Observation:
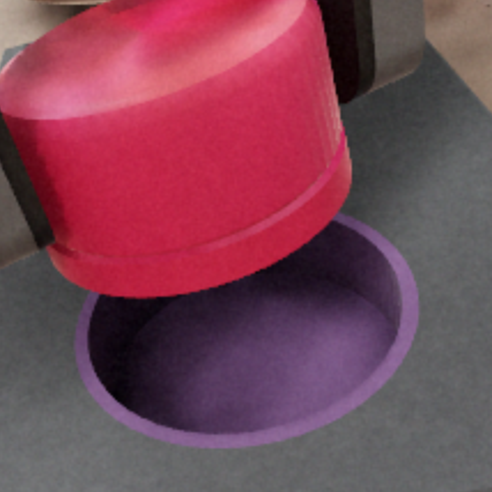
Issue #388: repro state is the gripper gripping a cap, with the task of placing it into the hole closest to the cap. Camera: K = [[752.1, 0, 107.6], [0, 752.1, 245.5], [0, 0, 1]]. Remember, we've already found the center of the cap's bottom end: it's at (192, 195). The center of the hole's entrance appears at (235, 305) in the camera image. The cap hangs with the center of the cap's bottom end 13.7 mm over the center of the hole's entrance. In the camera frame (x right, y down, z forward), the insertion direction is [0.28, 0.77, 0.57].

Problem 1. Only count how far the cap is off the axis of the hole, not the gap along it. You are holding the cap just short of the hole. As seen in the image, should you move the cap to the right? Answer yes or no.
Yes
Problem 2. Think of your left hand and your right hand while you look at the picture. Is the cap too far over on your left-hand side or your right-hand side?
It's too far over on the left-hand side.
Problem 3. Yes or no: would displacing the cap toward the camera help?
Yes
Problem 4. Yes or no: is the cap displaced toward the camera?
No
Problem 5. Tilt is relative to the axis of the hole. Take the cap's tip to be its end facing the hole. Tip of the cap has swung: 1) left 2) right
2
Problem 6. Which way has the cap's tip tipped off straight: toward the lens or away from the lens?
Toward the lens, by 3°.
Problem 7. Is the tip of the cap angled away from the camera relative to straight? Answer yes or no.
no
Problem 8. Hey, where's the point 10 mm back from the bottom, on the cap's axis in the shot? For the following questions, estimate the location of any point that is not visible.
(164, 104)
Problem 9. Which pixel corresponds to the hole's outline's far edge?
(211, 217)
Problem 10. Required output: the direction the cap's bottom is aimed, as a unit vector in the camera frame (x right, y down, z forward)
[0.31, 0.79, 0.53]
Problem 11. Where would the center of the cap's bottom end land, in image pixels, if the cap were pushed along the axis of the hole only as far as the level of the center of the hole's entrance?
(219, 298)
